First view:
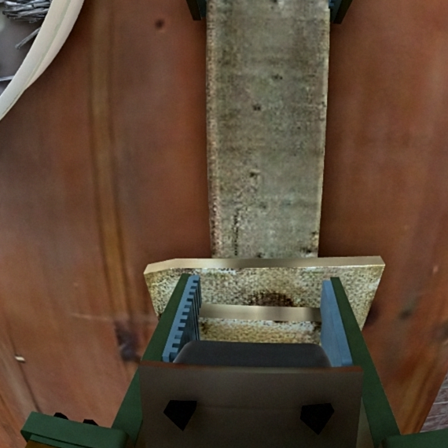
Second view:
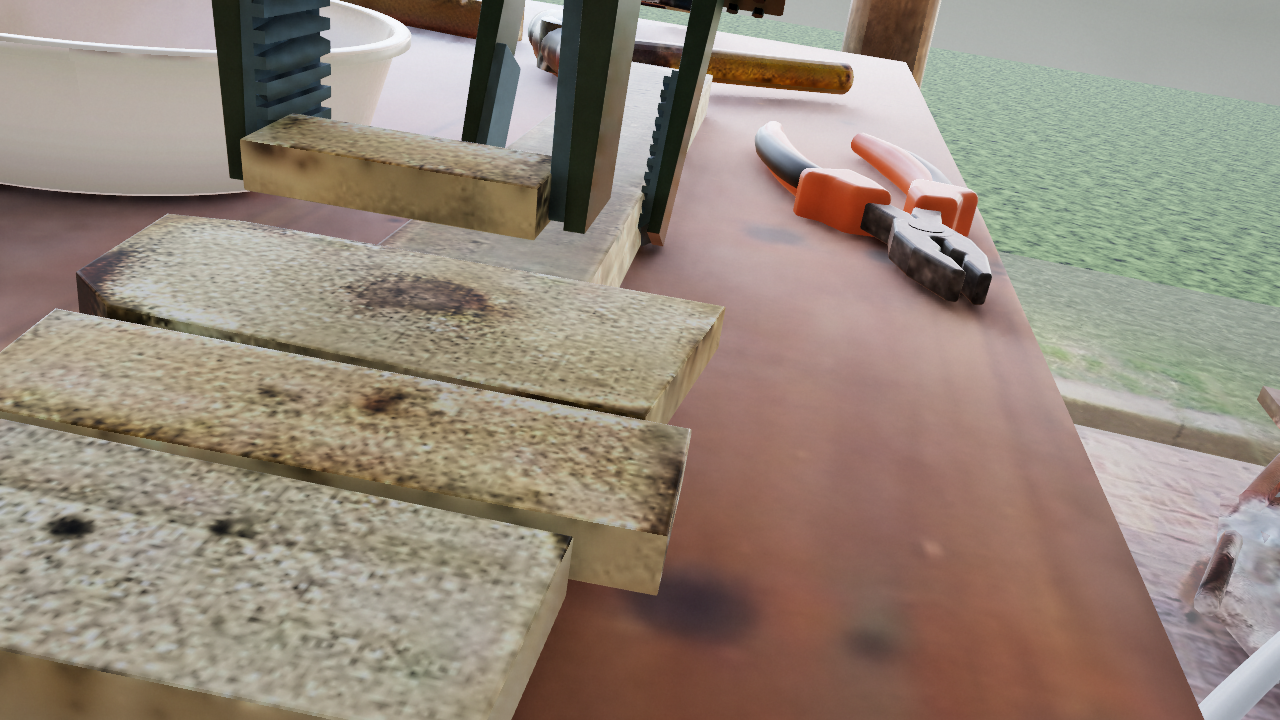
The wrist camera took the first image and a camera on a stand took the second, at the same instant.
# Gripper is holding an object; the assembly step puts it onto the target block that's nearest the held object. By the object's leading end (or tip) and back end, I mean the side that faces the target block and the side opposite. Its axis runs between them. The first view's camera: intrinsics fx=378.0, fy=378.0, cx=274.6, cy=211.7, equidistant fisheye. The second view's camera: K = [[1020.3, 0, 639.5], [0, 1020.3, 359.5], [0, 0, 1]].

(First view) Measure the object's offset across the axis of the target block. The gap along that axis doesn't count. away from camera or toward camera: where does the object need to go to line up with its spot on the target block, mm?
away from camera, 8 mm
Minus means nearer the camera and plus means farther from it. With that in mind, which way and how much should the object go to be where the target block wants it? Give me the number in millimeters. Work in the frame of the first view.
+8 mm
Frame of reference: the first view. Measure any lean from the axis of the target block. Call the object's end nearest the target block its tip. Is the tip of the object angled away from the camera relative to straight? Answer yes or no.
no
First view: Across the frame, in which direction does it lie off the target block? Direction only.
left
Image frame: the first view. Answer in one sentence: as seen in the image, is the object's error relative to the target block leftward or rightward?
Its error is leftward.
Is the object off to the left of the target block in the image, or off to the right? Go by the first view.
It's off to the left.
